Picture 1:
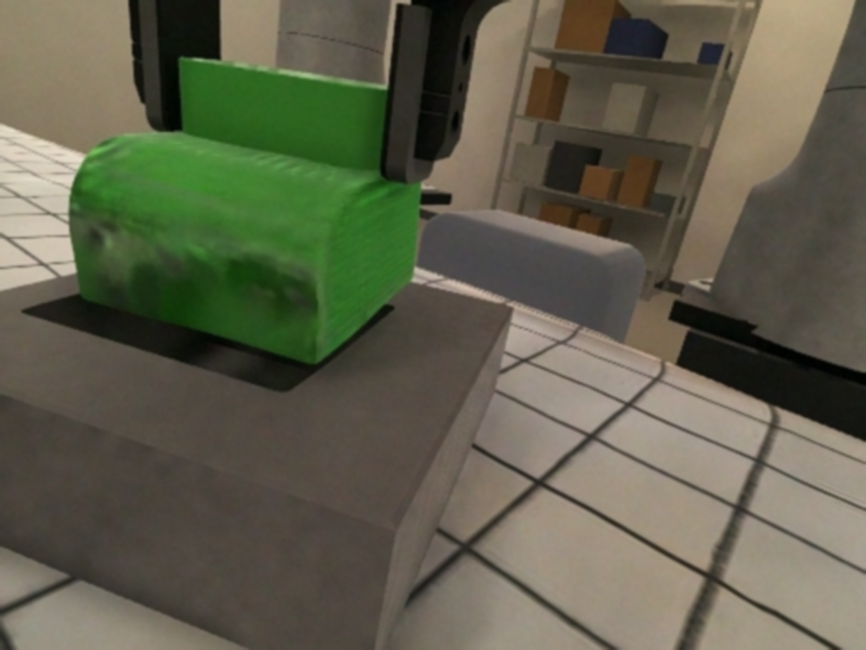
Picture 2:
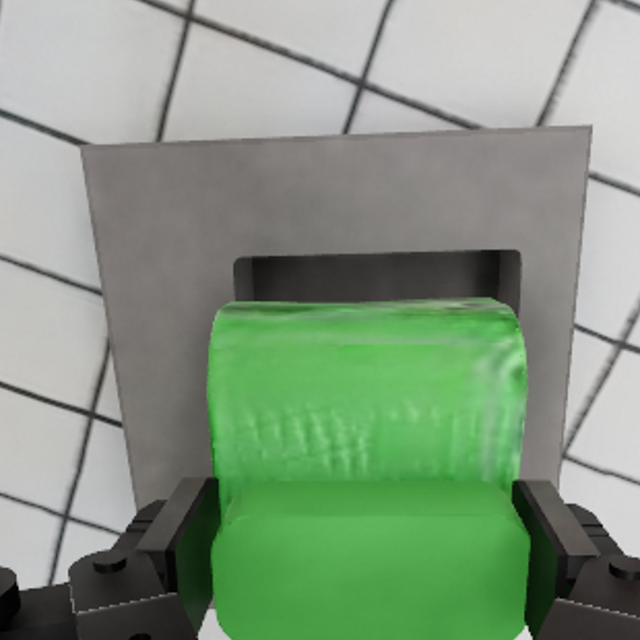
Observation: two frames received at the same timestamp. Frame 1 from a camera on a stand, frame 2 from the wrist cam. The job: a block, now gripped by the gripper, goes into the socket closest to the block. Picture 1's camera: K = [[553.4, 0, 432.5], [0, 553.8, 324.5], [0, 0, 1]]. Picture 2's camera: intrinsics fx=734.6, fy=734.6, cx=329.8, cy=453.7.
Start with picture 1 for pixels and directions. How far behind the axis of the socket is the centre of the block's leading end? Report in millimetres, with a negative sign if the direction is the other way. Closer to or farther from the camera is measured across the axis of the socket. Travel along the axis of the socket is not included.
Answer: 4.7
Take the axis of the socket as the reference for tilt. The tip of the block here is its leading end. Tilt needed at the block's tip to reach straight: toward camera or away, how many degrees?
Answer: Toward, 4°
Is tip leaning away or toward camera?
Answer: away
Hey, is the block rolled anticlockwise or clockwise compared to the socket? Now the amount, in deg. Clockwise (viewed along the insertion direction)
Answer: clockwise, 1°
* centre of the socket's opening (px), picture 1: (238, 308)
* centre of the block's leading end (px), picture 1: (269, 289)
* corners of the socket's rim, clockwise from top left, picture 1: (14, 310), (208, 257), (399, 307), (287, 394)
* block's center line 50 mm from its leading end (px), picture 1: (271, 96)
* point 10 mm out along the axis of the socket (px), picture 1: (240, 273)
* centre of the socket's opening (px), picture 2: (376, 390)
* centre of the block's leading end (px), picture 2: (360, 427)
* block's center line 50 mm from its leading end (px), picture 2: (361, 499)
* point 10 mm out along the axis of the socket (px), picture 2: (377, 403)
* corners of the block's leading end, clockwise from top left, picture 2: (226, 300), (495, 297), (483, 543), (240, 543)
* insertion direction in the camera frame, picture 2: [0.05, -0.39, 0.92]
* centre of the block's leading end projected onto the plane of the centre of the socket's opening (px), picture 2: (360, 421)
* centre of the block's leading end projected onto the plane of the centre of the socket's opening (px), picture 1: (268, 304)
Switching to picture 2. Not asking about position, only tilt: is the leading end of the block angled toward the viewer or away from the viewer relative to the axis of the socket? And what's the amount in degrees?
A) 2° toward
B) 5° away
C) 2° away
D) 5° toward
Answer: B
